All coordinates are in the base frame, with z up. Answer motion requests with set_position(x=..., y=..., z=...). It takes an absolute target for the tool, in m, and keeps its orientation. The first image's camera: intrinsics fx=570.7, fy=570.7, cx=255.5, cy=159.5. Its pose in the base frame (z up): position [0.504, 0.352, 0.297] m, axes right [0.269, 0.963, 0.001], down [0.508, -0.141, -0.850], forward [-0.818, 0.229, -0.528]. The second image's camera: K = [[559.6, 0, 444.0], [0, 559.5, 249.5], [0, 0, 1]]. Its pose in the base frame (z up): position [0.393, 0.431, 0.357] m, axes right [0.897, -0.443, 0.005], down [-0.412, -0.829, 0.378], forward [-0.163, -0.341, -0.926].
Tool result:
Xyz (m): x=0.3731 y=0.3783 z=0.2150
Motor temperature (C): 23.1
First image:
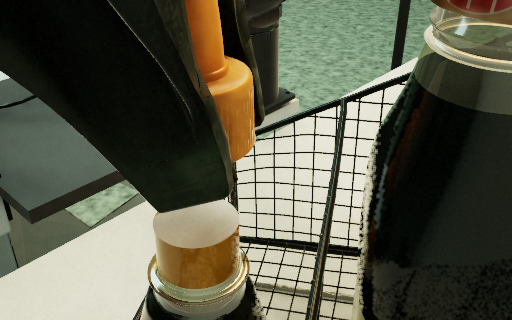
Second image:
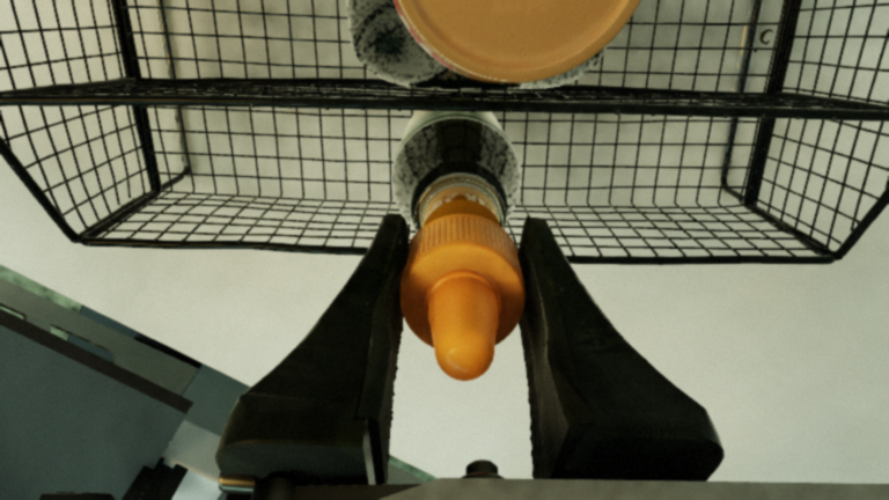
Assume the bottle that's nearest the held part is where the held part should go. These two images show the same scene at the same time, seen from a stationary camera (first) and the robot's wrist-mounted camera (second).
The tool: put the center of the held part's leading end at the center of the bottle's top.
set_position(x=0.3734, y=0.3765, z=0.1884)
